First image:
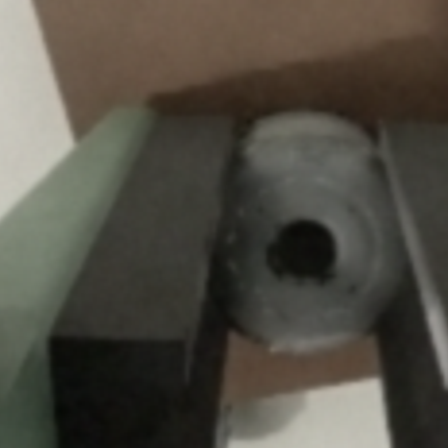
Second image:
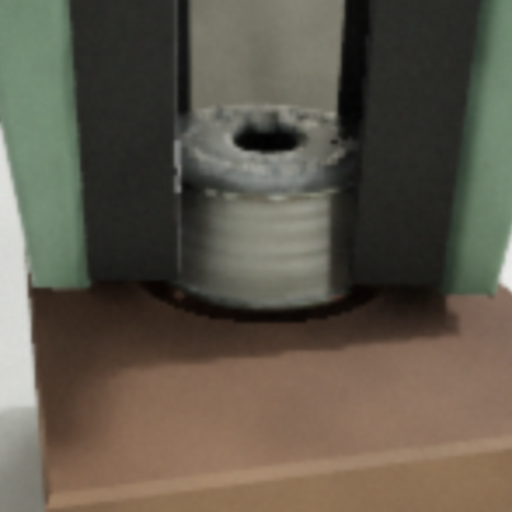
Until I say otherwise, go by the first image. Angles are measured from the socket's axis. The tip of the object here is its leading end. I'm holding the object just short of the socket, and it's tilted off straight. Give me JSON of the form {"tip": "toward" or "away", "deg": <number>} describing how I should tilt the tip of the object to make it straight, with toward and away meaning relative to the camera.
{"tip": "toward", "deg": 5}
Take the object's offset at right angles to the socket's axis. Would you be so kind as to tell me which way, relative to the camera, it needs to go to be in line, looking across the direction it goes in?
Away from the camera
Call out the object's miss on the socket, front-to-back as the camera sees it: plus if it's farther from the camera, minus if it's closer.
-1.5 mm
